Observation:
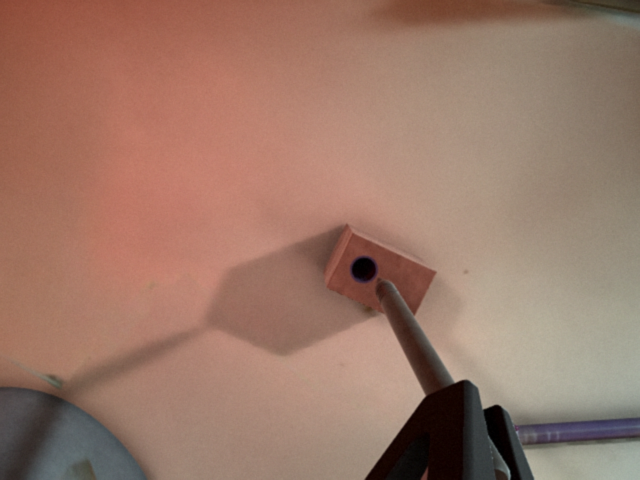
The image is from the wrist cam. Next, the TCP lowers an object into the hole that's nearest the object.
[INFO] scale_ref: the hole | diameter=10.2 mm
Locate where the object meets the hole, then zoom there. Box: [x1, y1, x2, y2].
[320, 210, 420, 310]
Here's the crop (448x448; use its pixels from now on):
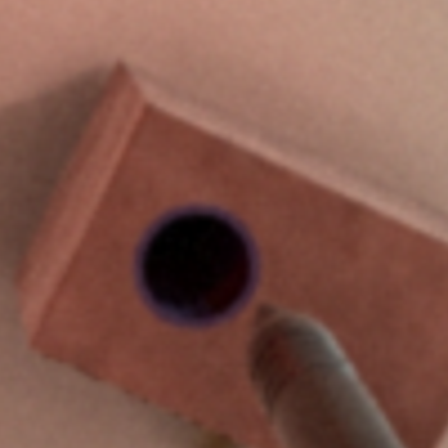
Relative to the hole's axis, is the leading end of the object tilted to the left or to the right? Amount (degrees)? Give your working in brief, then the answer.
Leading end at [261, 305]
30 mm back along its center line: [319, 409]
If it were straight, that would be at [311, 384]
The difference has a component of 8.6 px to the right
At about 12.23 px/mm, that's 8.6 / 12.23 = 0.7 mm
Its tail end leans asin(0.7 / 30) = 1° that way, so its leading end points to the left
=> 1° left
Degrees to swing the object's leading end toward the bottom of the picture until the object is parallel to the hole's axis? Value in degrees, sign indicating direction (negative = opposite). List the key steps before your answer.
Leading end at [261, 305]
30 mm back along its center line: [319, 409]
If it were straight, that would be at [311, 384]
The difference has a component of 25.4 px toward the bottom of the picture
At about 11.98 px/mm, that's 25.4 / 11.98 = 2.1 mm
Its tail end leans asin(2.1 / 30) = 4° that way, so its leading end points toward the top of the picture
=> 4
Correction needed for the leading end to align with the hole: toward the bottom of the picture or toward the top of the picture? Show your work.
Leading end at [261, 305], hole at [196, 266]
Gap along the axis ≈ 7.6 mm
Pushed straight in, it lands at [250, 288]
Its miss has a component of 22.5 px toward the bottom of the picture
Scale that way ≈ 10.33 px/mm
Offset = 22.5 / 10.33 = 2.2 mm
=> Up
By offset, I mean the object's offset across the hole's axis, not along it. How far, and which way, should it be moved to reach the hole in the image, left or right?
5.1 mm left
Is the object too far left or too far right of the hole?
right
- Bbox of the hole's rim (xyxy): [142, 213, 250, 319]
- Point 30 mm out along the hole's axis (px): [237, 338]
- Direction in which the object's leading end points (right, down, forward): [-0.06, -0.22, 0.97]
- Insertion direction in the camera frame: [-0.04, -0.15, 0.99]
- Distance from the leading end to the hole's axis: 5.5 mm
